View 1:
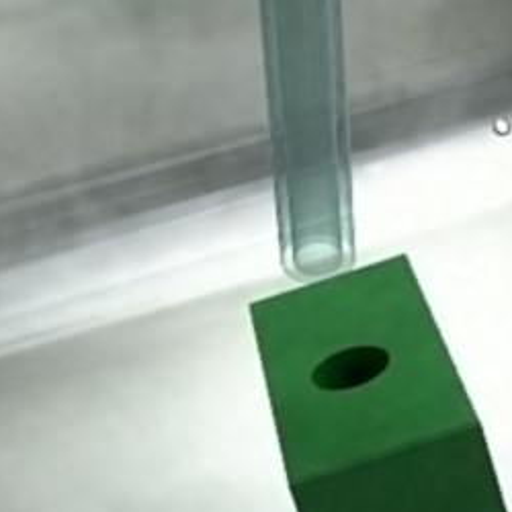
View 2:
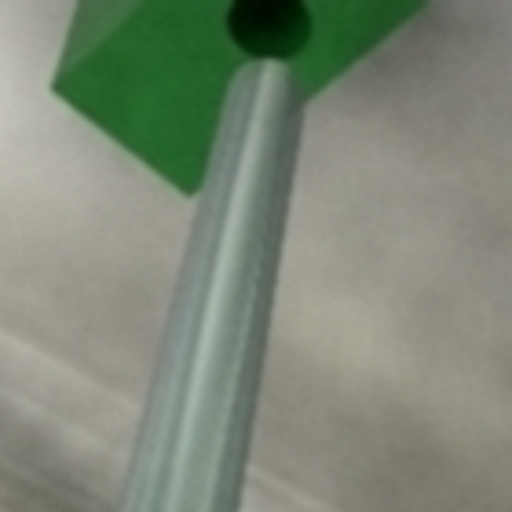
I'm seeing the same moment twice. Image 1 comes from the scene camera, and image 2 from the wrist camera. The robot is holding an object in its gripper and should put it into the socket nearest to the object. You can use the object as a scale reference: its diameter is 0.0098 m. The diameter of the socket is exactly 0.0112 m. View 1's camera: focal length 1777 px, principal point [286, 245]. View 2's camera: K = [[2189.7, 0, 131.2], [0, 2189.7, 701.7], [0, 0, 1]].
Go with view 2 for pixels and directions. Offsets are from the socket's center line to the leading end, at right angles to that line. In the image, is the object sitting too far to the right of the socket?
Yes
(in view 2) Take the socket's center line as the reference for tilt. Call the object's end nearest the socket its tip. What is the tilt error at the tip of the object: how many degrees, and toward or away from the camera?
21° away from the camera
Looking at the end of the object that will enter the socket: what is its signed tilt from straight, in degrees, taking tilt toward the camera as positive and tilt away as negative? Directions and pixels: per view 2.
-21°
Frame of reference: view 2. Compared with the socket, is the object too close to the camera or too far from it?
Too close
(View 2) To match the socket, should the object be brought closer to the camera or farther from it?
Farther
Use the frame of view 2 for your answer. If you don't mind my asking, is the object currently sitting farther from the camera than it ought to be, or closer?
closer
